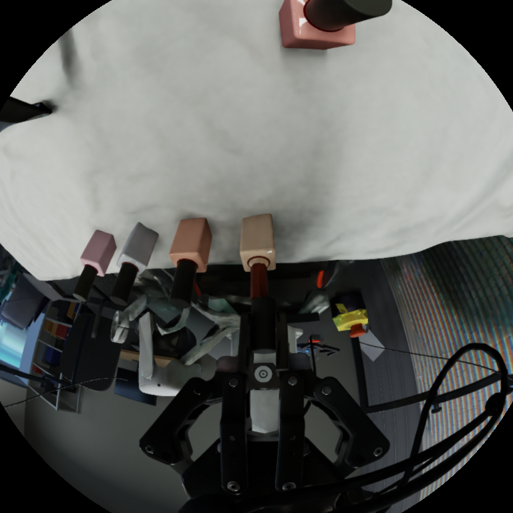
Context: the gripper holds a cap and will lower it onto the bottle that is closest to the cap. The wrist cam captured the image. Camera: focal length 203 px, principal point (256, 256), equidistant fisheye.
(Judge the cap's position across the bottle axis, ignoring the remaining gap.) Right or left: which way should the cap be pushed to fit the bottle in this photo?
It should be pushed to the left.
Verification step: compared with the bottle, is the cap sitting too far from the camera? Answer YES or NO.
NO
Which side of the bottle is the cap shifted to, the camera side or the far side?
The camera side, 3 mm.
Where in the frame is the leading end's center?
(264, 301)
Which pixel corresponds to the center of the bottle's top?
(259, 300)
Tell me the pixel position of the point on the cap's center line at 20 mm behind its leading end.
(264, 329)
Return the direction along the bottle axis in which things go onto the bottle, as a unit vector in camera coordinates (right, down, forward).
[-0.01, -0.79, 0.62]
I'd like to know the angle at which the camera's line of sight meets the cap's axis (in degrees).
65
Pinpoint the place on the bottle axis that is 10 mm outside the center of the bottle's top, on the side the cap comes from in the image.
(259, 313)
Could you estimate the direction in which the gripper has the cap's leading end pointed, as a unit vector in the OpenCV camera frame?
[0.01, -0.79, 0.61]
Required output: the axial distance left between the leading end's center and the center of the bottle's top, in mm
3
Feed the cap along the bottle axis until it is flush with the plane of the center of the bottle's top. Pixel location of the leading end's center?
(263, 298)
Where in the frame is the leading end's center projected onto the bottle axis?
(259, 303)
